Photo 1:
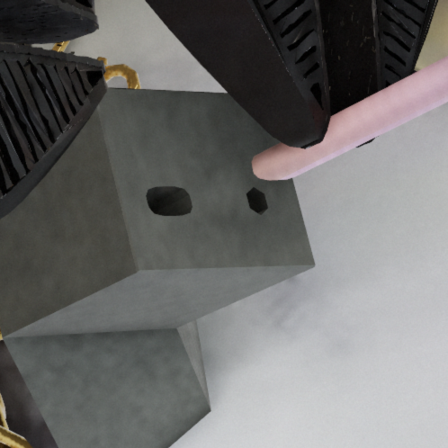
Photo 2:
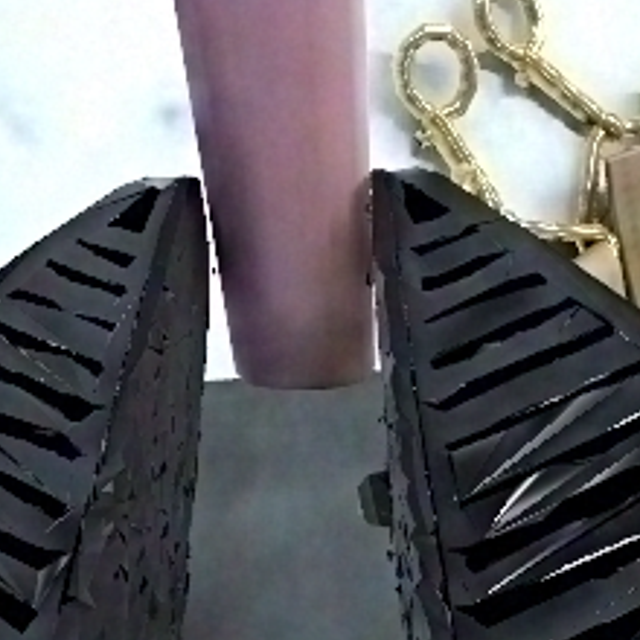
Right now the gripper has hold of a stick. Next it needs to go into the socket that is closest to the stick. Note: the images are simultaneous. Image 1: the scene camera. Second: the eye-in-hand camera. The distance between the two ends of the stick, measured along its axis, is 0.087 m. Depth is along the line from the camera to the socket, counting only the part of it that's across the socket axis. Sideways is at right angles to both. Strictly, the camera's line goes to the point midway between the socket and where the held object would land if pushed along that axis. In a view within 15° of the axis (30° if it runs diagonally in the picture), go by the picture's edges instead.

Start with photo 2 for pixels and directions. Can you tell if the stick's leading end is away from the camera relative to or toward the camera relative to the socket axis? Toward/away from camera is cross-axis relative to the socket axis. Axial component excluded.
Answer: away

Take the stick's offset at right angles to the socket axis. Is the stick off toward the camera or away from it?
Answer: away
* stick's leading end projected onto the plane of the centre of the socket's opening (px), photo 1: [198, 204]
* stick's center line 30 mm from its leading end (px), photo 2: [281, 118]

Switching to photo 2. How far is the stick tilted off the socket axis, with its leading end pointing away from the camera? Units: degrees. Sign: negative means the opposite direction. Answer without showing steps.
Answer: -1
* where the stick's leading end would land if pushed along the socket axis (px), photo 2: [337, 491]
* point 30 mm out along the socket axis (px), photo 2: [392, 315]

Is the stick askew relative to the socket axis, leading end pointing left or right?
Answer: left

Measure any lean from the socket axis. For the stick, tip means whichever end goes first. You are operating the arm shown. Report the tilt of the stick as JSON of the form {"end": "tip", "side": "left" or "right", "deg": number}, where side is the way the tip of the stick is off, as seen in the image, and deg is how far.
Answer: {"end": "tip", "side": "left", "deg": 5}
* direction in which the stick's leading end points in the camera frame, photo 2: [0.08, 0.69, 0.72]
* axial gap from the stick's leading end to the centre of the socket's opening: 21 mm
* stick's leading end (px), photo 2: [305, 371]
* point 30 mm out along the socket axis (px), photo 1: [269, 149]
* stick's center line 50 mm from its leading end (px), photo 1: [443, 81]

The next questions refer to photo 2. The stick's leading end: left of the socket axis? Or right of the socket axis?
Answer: left

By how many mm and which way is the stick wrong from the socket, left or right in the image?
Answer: 8 mm left
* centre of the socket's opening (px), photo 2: [421, 496]
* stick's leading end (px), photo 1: [269, 169]
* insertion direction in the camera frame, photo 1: [-0.59, 0.32, 0.74]
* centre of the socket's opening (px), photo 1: [169, 201]

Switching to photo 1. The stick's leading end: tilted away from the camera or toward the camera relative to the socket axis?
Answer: away

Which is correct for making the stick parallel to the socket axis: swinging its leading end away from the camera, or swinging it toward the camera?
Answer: toward
